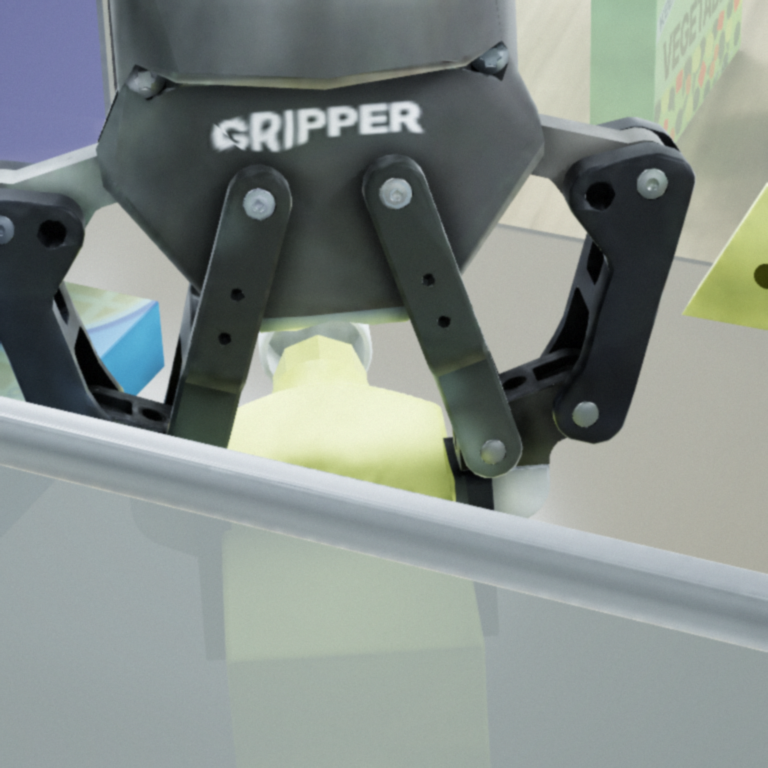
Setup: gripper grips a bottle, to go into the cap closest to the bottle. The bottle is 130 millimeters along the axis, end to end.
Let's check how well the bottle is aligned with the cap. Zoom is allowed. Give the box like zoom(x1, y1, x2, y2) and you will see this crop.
zoom(180, 260, 410, 490)
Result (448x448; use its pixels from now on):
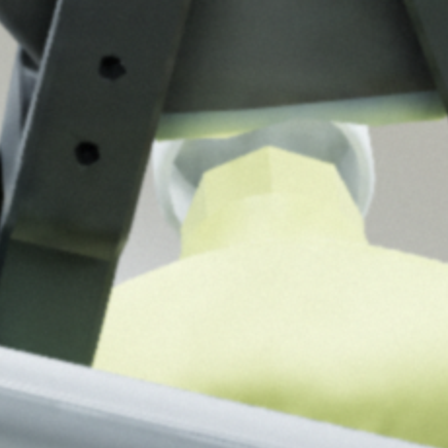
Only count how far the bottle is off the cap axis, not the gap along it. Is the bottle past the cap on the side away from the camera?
Yes
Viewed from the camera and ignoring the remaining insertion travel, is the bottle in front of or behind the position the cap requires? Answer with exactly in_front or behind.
behind
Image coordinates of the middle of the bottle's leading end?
(271, 223)
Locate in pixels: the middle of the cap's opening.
(264, 182)
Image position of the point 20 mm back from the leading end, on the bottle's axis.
(281, 314)
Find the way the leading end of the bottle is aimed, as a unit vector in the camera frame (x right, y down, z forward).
[-0.08, -0.53, 0.84]
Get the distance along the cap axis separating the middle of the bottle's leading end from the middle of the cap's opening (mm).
6.7 mm
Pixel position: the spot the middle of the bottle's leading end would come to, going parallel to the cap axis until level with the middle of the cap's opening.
(267, 193)
